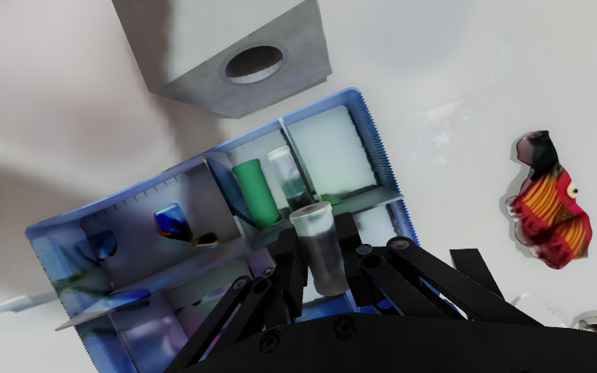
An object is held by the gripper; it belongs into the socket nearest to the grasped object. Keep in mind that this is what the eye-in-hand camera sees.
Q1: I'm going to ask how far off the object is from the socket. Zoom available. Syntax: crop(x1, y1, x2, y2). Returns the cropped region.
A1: crop(110, 0, 450, 340)
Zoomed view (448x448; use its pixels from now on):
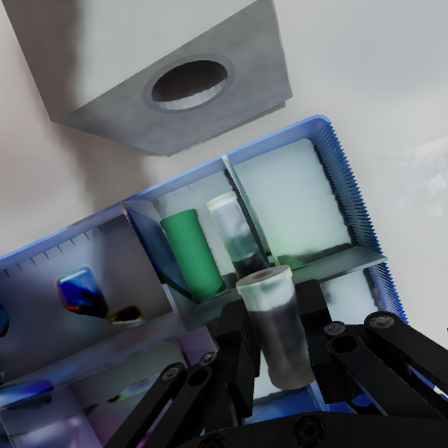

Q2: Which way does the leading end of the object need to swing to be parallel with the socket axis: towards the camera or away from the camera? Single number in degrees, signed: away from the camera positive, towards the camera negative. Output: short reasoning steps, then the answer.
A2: If it were straight, the object would be seen about 101° from end-on
It's seen about 101° from end-on
Its back end leans 101 - 101 = 0°
Answer: 0

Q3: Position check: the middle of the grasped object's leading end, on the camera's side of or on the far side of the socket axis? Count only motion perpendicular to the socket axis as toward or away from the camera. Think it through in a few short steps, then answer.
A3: Leading end at (262, 274), socket at (190, 87)
Gap along the axis ≈ 61.5 mm
Pushed straight in, it lands at (195, 95)
Its miss has a component of 9.4 px away from the camera
Scale that way ≈ 1.69 px/mm
Offset = 9.4 / 1.69 = 5.6 mm
Answer: Far side
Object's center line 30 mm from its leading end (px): (291, 356)
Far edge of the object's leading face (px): (260, 270)
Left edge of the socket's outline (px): (153, 101)
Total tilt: 1°
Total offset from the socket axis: 5.6 mm
